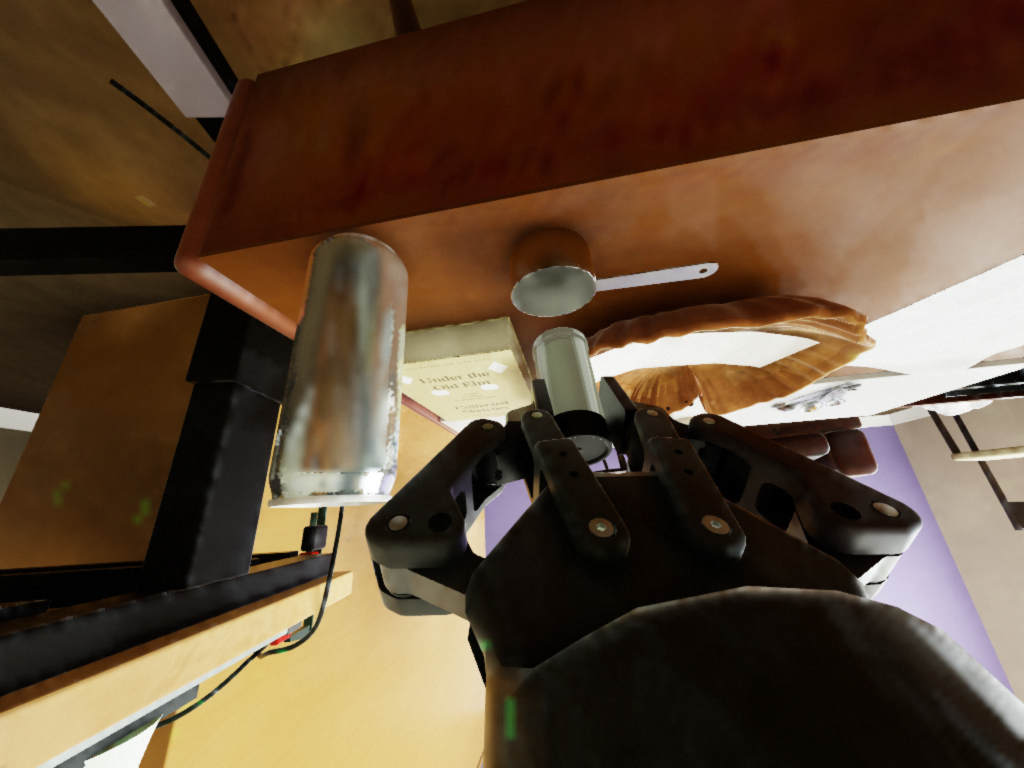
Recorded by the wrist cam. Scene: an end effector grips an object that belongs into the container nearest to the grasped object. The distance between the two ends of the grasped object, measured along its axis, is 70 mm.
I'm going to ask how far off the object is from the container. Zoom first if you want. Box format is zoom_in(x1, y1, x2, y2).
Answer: zoom_in(400, 200, 690, 490)
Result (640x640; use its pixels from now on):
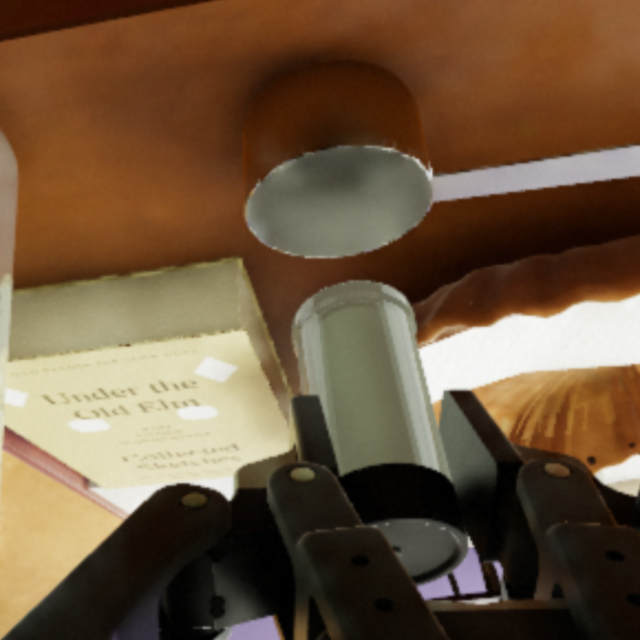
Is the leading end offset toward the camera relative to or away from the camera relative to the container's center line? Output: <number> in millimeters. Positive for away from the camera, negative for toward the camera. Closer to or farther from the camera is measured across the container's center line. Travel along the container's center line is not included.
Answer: 0.2
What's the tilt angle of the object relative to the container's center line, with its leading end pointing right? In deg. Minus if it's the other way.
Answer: -2
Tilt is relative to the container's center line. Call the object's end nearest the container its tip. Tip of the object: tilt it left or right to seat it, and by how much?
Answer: Right by 2°
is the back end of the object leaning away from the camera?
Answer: no
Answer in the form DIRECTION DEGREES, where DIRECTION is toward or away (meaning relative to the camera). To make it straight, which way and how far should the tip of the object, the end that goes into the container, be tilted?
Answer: toward 20
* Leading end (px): (352, 327)
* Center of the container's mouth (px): (338, 208)
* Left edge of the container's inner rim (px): (248, 221)
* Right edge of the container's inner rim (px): (432, 193)
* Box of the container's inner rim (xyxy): [247, 147, 432, 256]
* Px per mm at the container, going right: 3.5
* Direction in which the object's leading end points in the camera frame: [-0.03, -0.76, 0.65]
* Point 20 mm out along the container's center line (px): (345, 268)
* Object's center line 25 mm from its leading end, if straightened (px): (362, 413)
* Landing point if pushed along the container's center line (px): (338, 208)
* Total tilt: 20°
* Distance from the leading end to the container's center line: 0.2 mm
